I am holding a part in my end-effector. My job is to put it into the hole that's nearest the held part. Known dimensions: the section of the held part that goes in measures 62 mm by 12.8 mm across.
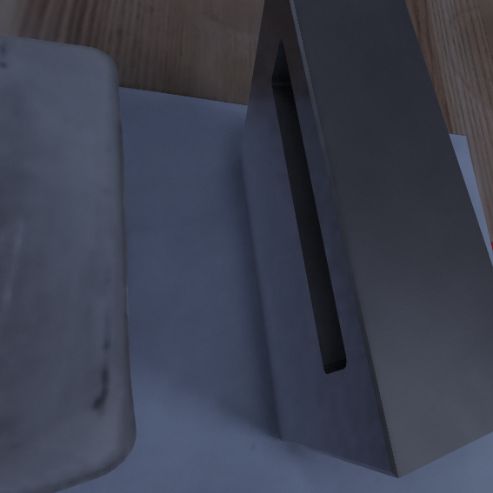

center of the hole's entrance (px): (301, 195)
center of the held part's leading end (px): (128, 237)
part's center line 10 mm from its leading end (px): (37, 244)
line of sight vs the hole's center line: 76°
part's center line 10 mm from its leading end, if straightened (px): (39, 246)
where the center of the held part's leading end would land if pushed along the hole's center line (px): (306, 218)
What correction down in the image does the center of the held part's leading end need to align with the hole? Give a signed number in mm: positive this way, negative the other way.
-4.4
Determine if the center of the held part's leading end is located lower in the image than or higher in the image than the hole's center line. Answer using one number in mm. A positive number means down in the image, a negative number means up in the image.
4.4
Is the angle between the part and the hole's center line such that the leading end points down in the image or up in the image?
down
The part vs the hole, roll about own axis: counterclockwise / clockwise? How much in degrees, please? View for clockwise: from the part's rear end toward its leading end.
0°
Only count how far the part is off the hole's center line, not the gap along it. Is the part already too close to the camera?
Yes
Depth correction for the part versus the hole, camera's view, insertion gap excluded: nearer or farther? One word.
farther
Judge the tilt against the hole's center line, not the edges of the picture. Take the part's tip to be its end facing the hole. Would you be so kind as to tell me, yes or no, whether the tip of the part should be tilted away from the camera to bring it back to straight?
No
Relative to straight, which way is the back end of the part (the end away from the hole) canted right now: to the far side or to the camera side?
Camera side
